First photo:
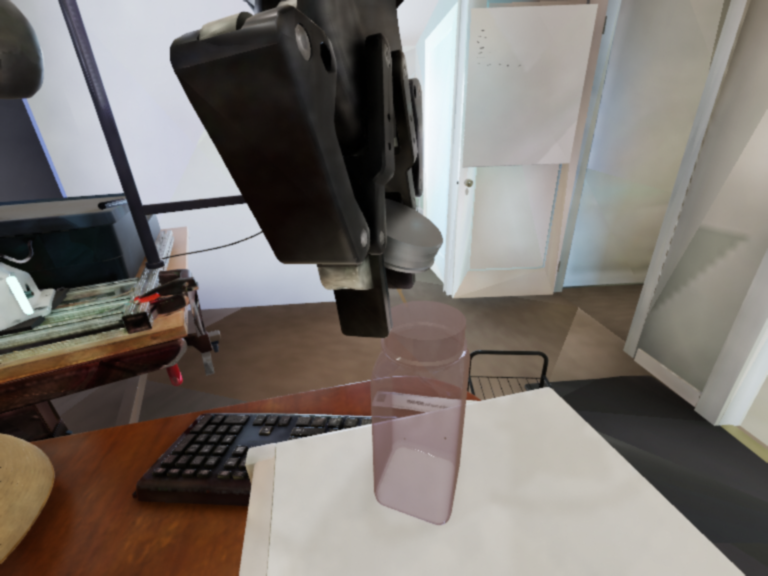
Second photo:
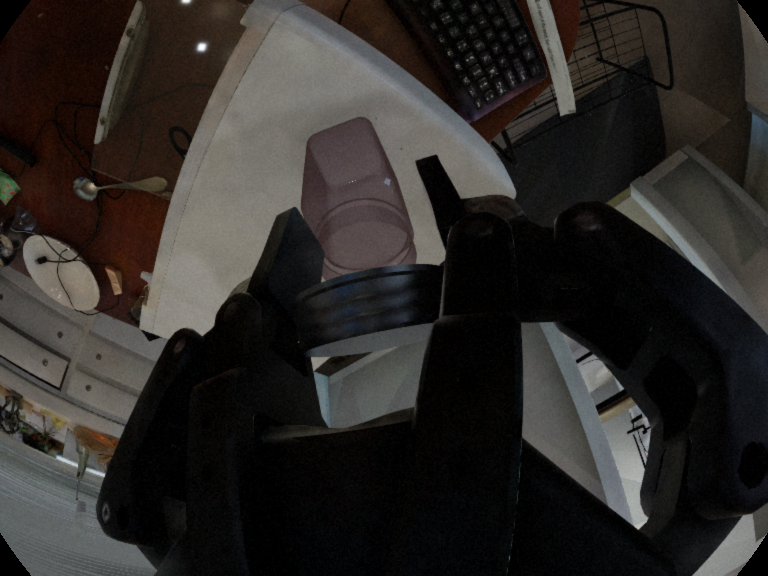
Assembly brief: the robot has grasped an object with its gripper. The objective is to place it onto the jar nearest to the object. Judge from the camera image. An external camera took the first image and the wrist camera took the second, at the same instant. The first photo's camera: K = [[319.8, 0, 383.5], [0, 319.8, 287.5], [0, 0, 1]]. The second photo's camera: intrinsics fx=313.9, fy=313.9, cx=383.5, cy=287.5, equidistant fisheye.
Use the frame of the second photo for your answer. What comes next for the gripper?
Tilt the object's tail end 3° left and 26° towards the camera, pivoting on its leading end. Move the object 18.7 mm away from the camera. Then guide it straight on.
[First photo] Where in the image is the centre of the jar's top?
(424, 317)
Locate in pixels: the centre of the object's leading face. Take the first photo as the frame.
(388, 242)
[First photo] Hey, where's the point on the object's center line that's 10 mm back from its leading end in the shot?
(396, 223)
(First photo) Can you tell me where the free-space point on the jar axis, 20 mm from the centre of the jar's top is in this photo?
(424, 277)
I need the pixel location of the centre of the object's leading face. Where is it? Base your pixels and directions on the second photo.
(374, 297)
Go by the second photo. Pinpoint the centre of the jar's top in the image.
(368, 262)
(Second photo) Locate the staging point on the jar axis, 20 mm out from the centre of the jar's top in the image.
(373, 304)
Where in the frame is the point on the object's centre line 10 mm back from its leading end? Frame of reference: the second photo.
(381, 335)
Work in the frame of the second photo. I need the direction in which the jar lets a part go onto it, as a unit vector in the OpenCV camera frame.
[-0.13, -0.74, 0.66]
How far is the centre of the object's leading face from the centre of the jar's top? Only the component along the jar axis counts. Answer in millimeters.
32.8 mm
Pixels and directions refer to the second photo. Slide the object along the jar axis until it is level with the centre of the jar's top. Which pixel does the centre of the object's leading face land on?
(364, 221)
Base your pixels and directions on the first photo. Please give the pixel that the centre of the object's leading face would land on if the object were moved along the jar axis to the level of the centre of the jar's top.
(390, 308)
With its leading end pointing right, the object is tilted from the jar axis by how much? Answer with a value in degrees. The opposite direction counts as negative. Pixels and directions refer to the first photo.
-23
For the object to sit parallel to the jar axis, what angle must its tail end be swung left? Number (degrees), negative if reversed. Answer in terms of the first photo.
23
